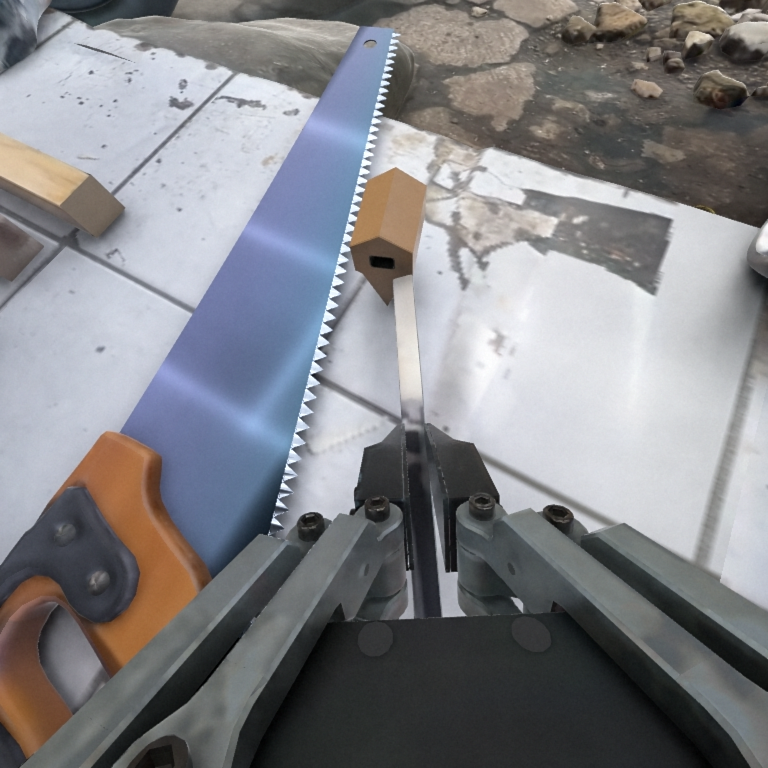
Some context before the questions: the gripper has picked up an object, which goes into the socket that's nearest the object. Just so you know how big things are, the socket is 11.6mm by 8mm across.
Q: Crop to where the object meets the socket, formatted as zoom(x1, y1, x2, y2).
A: zoom(330, 240, 450, 360)
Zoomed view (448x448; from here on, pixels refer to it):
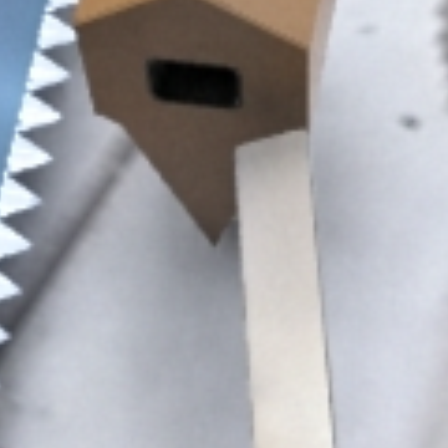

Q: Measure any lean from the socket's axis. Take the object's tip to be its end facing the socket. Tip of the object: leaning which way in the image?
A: Left

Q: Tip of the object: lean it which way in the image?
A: Right

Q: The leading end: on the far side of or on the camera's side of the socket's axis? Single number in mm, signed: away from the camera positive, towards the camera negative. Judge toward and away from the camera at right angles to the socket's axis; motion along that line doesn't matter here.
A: 3

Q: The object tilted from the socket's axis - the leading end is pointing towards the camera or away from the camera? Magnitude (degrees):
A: Away, 6°

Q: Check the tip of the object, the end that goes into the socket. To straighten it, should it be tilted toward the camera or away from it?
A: Toward the camera

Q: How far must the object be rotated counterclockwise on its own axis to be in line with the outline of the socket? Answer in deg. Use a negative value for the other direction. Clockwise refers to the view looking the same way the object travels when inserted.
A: -8
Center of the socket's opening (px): (194, 84)
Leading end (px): (273, 150)
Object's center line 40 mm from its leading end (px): (294, 423)
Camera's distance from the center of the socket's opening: 17.4 cm
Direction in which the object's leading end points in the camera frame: [-0.04, -0.92, 0.39]
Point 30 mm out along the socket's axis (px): (146, 288)
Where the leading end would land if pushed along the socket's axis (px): (280, 118)
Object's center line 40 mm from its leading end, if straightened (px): (215, 430)
